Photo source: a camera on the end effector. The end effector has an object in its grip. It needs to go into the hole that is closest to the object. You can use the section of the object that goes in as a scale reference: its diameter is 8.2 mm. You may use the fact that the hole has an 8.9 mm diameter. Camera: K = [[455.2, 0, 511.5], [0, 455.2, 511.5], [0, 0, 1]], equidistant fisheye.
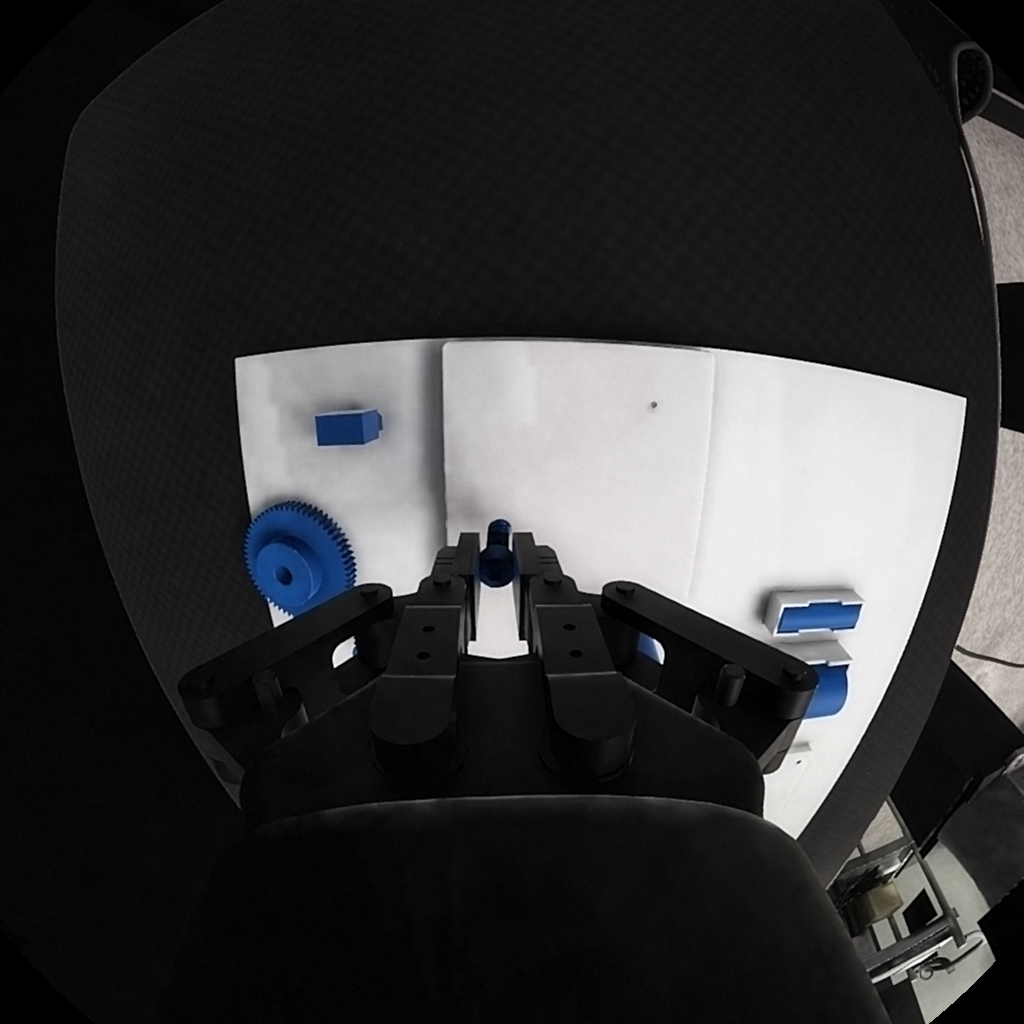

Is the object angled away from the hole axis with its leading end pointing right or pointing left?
left

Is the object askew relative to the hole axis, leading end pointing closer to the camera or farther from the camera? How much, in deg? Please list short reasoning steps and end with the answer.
Leading end at (498, 528)
20 mm back along its center line: (496, 559)
If it were straight, that would be at (491, 548)
The difference has a component of 9.0 px farther from the camera
At about 2.64 px/mm, that's 9.0 / 2.64 = 3.4 mm
Its tail end leans asin(3.4 / 20) = 10° that way, so its leading end points closer to the camera
Answer: closer, 10 deg

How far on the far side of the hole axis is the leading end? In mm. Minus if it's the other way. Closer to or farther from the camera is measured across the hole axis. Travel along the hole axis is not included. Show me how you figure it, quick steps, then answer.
Leading end at (498, 528), hole at (500, 529)
Gap along the axis ≈ 11.0 mm
Pushed straight in, it lands at (501, 519)
Its miss has a component of 10.2 px closer to the camera
Scale that way ≈ 2.3 px/mm
Offset = 10.2 / 2.3 = 4.4 mm
Answer: -4.4
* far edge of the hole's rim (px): (497, 539)
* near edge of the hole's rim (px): (504, 519)
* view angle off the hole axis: 21 deg
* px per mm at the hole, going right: 2.4
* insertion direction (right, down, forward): [0.10, -0.31, 0.95]
